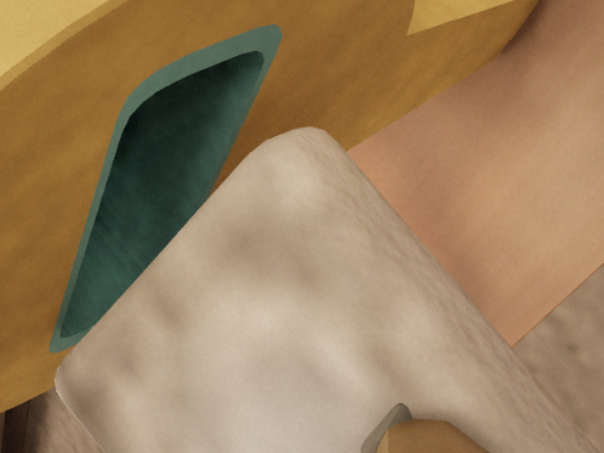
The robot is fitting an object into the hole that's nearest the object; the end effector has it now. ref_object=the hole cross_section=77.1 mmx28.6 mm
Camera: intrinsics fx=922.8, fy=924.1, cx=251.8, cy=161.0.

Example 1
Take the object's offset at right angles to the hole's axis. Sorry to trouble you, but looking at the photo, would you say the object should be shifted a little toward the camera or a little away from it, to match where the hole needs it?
away
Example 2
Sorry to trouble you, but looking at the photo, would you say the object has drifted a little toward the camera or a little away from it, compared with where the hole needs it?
toward
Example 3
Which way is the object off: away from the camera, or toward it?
toward
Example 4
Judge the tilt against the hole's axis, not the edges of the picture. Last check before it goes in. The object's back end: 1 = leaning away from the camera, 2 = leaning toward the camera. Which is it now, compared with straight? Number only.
1
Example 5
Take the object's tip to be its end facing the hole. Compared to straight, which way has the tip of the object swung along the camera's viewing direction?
Toward the camera
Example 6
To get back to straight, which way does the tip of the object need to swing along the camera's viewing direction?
Away from the camera
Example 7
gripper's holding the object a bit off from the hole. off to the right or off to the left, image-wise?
to the left
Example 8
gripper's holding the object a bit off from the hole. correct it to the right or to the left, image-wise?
to the right
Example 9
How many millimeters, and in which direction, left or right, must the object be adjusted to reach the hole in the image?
1.8 mm, right
